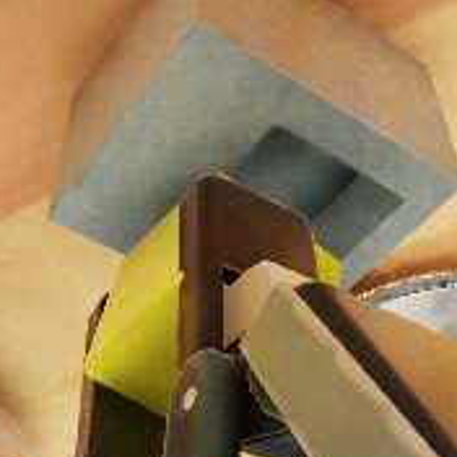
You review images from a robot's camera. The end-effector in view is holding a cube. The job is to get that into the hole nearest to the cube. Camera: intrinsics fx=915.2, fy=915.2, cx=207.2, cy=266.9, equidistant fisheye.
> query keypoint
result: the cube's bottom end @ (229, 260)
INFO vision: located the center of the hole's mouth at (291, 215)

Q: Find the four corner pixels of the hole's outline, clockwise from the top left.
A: (275, 122), (406, 199), (304, 293), (177, 231)
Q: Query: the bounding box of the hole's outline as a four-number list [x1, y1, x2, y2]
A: [177, 122, 406, 293]
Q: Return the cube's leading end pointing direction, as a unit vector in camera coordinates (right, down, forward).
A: [0.16, -0.63, 0.76]
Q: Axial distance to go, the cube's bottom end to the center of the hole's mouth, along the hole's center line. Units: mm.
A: 8.2 mm
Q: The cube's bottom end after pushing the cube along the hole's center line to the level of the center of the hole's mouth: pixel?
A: (228, 230)
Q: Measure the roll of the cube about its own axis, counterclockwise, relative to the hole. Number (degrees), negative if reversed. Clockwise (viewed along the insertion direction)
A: -3
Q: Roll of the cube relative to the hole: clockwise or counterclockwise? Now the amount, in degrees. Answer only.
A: 3° clockwise
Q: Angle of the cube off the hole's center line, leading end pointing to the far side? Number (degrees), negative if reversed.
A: +6
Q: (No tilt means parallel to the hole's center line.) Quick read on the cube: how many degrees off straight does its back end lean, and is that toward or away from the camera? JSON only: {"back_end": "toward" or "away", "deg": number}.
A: {"back_end": "toward", "deg": 6}
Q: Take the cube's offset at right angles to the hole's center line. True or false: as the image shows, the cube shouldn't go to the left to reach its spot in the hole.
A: True
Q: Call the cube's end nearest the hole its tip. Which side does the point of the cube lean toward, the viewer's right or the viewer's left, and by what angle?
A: The viewer's right, 9°
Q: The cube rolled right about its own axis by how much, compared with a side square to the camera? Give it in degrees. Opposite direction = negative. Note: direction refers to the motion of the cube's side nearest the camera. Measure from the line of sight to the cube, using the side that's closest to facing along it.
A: +29
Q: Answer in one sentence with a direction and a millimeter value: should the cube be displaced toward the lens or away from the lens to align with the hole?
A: It should be displaced 2.8 mm toward the lens.
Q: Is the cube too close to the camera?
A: No.
